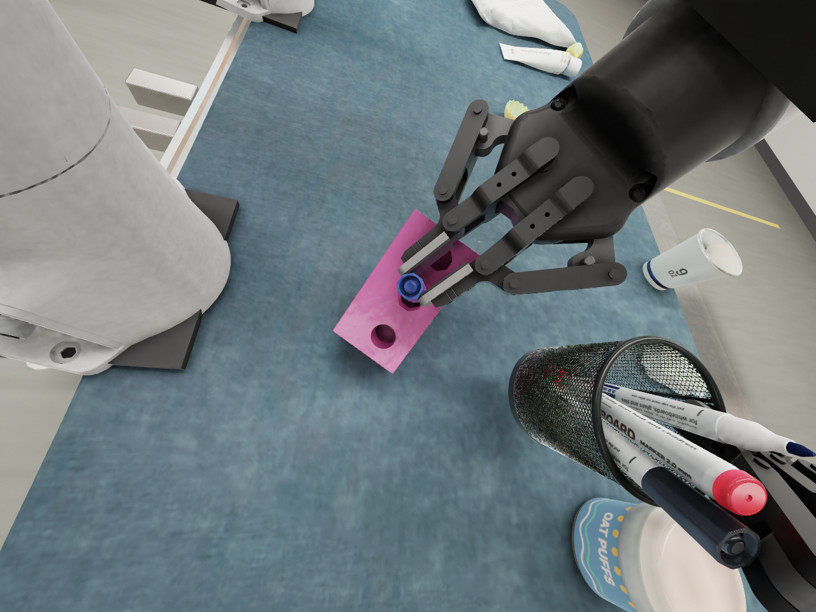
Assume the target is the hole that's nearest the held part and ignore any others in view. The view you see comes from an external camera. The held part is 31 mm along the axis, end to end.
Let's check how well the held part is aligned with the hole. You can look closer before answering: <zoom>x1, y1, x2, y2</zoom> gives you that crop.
<zoom>360, 250, 460, 350</zoom>
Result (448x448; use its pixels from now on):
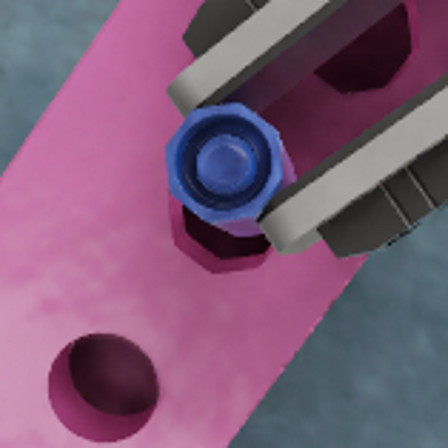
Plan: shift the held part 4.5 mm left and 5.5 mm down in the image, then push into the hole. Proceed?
Not yet. Swing the held part's tail end 3 degrees right and 11 degrees down in the image, pivoting on its leading end. Then make that move, and slide it straight in.
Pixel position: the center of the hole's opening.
(227, 214)
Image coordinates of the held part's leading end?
(249, 188)
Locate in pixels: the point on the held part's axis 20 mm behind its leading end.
(233, 172)
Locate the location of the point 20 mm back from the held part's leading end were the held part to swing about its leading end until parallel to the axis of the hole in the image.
(241, 199)
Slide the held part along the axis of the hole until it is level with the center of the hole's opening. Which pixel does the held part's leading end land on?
(253, 182)
